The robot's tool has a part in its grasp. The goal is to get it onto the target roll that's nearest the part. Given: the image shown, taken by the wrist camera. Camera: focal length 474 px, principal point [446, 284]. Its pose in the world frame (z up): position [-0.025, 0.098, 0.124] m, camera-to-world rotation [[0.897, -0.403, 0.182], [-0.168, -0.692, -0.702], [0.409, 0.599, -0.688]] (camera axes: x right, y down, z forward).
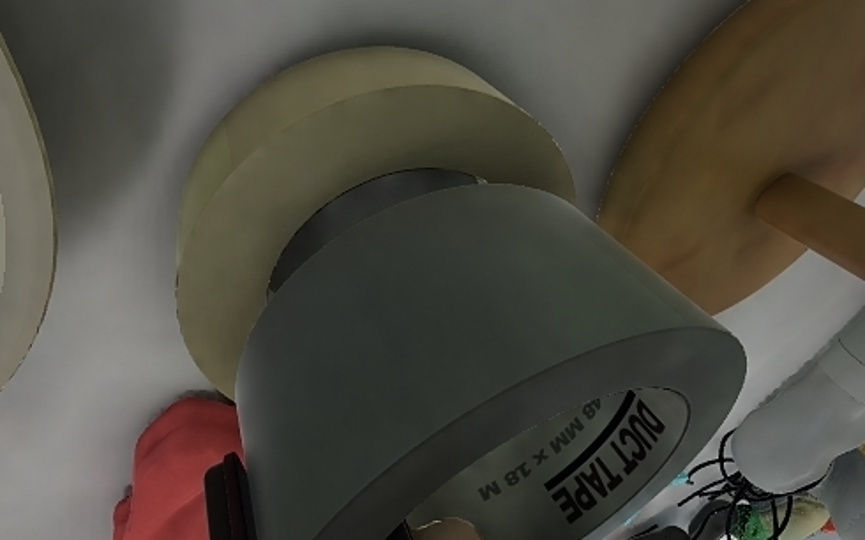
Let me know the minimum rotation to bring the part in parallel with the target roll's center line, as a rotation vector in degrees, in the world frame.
[0, 0, 0]

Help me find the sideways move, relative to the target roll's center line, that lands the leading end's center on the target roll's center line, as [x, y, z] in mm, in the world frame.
[-1.1, 9.8, 0.0]

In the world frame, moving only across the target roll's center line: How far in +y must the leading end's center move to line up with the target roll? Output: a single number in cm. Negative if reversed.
1.0

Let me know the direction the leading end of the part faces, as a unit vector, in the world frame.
[0.00, 0.01, -1.00]

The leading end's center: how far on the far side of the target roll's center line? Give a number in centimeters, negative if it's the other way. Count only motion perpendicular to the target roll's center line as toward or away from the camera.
1.0
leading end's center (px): [442, 355]
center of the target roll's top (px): [408, 294]
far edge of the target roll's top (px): [462, 389]
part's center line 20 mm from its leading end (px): [475, 413]
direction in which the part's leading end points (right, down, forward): [-0.41, -0.60, 0.68]
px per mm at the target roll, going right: 3.6

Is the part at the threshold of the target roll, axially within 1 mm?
no
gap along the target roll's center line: 1.7 cm
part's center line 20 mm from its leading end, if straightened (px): [475, 413]
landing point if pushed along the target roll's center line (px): [418, 314]
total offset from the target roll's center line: 1.0 cm
